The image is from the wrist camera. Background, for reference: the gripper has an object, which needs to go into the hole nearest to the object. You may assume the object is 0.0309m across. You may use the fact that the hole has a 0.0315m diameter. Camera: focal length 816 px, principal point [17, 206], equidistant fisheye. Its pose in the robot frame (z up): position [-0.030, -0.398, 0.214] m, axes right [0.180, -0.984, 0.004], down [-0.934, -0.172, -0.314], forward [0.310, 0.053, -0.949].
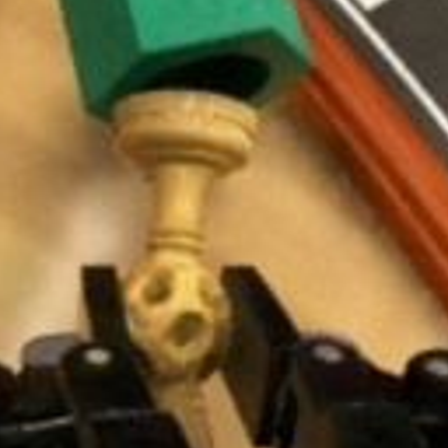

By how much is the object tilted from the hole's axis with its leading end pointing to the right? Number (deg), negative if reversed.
17
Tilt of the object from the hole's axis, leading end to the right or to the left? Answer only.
right
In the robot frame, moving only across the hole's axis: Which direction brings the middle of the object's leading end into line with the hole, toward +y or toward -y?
-y
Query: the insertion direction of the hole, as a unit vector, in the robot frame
[0.94, 0.34, 0.00]
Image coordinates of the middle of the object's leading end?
[184, 115]
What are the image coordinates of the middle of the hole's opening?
[202, 89]
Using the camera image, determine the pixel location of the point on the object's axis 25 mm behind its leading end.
[178, 230]
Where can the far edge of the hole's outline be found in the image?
[208, 115]
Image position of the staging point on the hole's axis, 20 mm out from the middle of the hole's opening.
[226, 174]
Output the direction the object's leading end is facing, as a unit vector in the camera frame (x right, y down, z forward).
[0.11, -0.97, 0.20]
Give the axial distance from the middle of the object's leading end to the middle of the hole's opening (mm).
5.1
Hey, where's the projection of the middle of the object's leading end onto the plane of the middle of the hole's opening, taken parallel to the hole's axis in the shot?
[179, 94]
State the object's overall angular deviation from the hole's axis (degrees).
17
